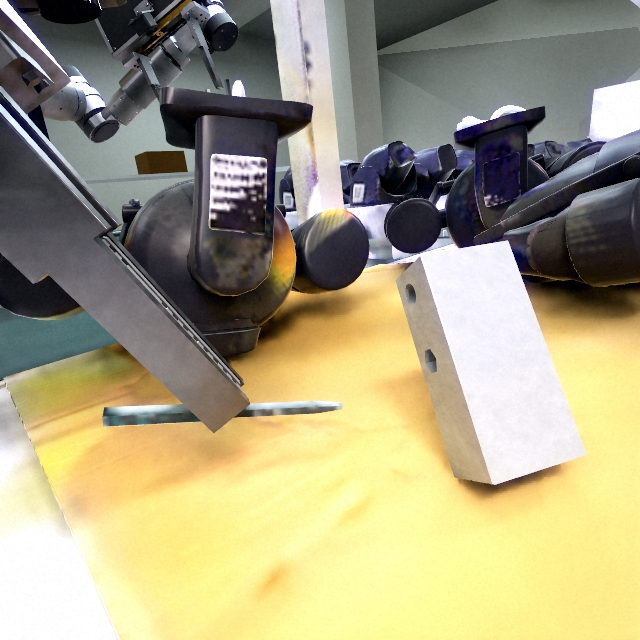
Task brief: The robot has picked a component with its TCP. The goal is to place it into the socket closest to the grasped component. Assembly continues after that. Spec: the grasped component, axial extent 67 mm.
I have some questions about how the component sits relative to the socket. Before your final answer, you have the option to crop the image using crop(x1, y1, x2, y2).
crop(270, 280, 530, 540)
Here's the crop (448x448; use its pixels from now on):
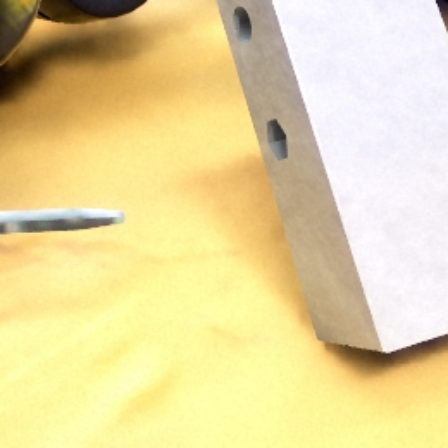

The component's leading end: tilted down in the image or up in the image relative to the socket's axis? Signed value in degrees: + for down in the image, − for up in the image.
10

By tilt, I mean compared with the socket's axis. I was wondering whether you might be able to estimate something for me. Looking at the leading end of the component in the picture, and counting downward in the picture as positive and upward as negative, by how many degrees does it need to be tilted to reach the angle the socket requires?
-10°

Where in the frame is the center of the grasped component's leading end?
(123, 217)

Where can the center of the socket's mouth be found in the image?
(276, 139)

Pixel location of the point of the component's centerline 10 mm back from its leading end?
(69, 219)

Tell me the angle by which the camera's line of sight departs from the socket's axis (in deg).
63

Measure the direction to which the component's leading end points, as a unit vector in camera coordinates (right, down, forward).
[0.96, 0.01, 0.28]

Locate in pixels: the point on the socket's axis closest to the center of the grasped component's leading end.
(115, 177)

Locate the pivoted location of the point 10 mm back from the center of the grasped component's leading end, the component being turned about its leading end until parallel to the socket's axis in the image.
(70, 230)
